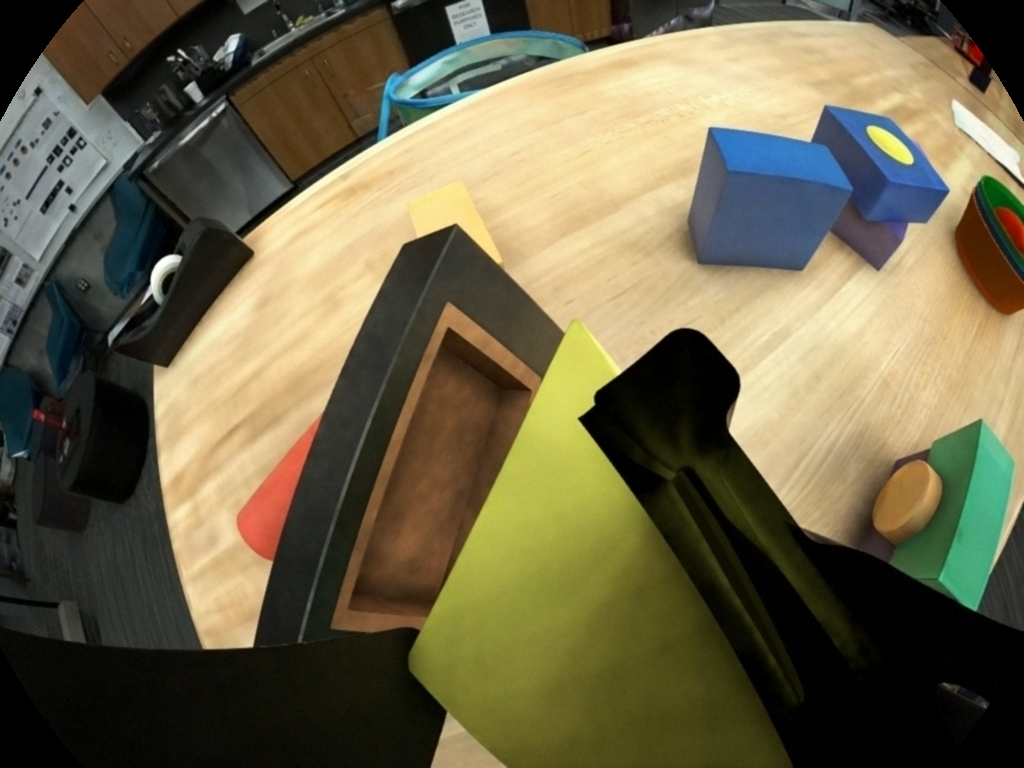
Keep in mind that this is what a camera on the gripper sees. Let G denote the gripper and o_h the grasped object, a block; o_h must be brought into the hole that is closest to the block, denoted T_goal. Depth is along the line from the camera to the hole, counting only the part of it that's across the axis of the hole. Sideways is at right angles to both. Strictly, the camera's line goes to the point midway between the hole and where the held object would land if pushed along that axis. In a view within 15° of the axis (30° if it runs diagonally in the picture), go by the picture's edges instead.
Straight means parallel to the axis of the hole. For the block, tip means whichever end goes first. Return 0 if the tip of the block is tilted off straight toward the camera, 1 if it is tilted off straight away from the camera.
1
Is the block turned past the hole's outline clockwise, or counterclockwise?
clockwise
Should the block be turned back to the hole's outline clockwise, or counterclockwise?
counterclockwise
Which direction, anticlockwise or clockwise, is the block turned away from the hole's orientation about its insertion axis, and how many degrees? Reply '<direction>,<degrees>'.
clockwise,10.9
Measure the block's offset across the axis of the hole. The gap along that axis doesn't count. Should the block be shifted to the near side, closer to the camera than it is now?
No
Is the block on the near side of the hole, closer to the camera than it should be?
Yes
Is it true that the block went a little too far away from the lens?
No
